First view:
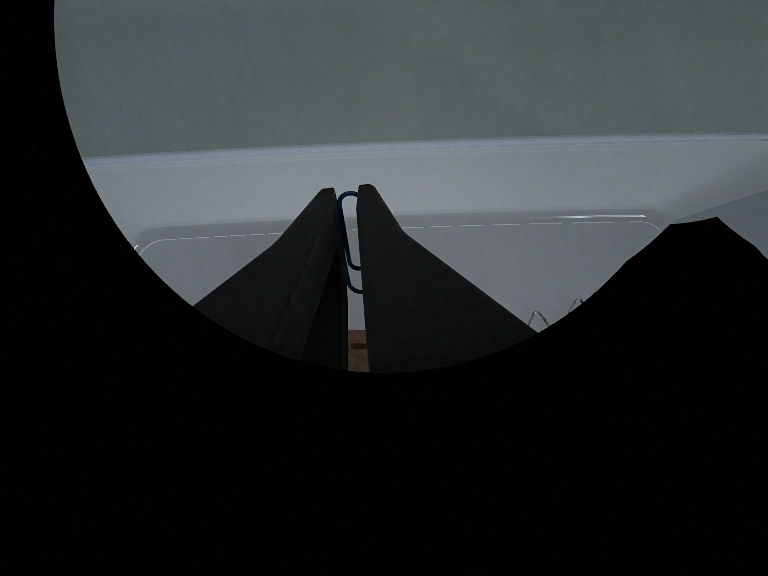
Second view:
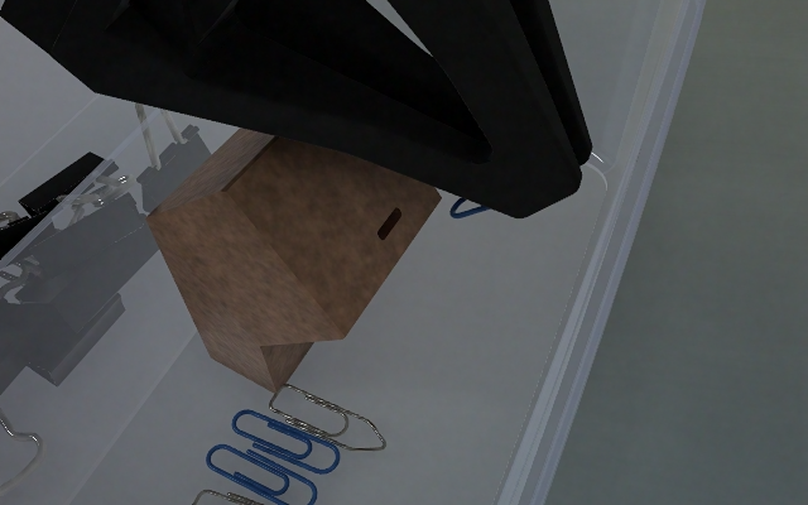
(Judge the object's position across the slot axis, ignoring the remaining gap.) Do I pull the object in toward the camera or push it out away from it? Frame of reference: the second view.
Pull it in toward the camera, 0.6 mm.

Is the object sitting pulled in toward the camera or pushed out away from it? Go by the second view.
Pushed out away from the camera, 0.6 mm.

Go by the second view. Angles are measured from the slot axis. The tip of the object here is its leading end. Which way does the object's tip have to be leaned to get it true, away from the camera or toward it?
Away

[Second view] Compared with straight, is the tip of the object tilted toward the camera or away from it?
The tip is tilted 3.8° toward the camera.

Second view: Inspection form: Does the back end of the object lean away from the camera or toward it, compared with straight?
The back end leans 3.8° away from the camera.

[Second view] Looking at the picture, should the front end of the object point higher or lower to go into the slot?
higher

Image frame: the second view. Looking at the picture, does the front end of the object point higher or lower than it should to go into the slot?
lower
